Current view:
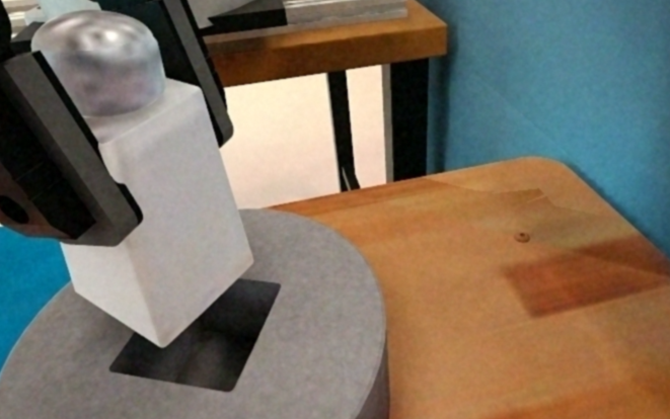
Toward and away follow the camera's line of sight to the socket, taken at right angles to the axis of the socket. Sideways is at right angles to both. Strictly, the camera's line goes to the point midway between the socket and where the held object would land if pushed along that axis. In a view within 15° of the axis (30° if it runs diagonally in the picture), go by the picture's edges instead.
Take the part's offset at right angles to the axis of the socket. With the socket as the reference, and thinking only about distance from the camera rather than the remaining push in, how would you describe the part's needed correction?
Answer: Closer to the camera
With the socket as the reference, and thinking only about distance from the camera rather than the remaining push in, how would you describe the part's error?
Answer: Further from the camera than the target
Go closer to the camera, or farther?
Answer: Closer.
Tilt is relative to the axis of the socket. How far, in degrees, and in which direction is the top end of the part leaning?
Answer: 4.2° to the right
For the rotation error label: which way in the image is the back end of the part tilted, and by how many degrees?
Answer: Right, 4.2°
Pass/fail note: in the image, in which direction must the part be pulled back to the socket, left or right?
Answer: Right
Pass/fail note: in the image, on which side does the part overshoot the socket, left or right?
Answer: Left
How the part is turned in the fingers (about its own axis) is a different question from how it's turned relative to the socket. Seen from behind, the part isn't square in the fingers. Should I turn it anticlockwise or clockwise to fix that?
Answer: anticlockwise
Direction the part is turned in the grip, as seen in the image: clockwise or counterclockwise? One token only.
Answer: clockwise
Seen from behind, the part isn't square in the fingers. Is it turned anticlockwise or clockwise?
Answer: clockwise
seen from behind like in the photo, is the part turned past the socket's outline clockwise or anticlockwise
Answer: clockwise
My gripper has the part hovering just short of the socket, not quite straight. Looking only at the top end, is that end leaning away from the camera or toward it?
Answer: Toward the camera.
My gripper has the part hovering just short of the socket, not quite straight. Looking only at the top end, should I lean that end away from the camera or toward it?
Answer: Away from the camera.
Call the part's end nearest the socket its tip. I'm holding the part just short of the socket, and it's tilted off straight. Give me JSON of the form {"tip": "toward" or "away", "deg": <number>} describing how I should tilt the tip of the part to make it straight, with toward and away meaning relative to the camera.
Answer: {"tip": "toward", "deg": 5.0}
